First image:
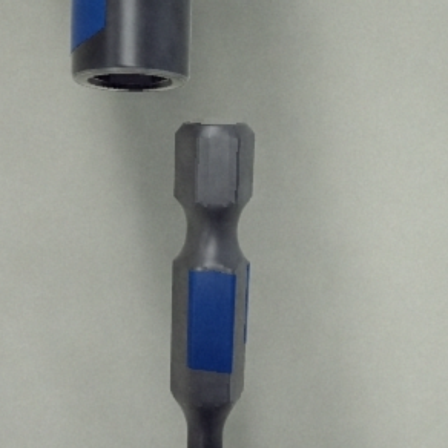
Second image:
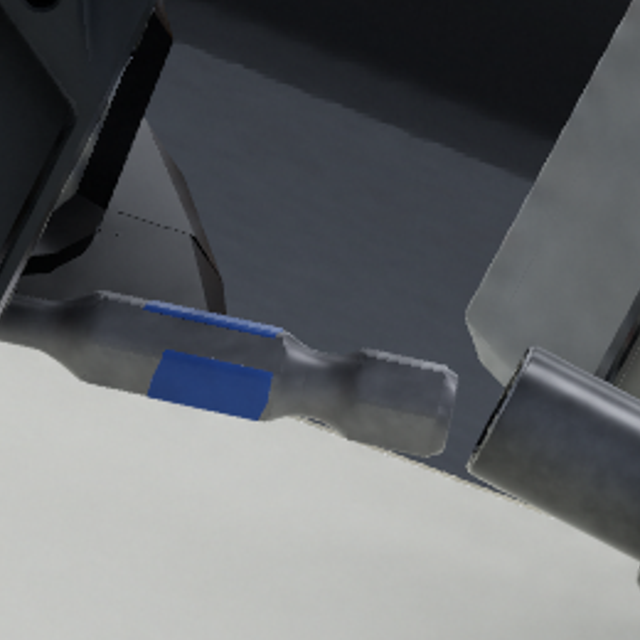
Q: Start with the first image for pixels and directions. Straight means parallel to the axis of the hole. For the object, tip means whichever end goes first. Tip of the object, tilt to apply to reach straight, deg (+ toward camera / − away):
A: -15°
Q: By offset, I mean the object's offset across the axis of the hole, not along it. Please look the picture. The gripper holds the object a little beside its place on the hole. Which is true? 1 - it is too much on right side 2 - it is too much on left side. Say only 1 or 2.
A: 1
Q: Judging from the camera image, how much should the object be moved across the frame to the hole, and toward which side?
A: 7.5 mm toward the left
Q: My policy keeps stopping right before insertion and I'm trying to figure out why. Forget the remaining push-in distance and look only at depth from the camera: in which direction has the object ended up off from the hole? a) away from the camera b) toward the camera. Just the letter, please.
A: a
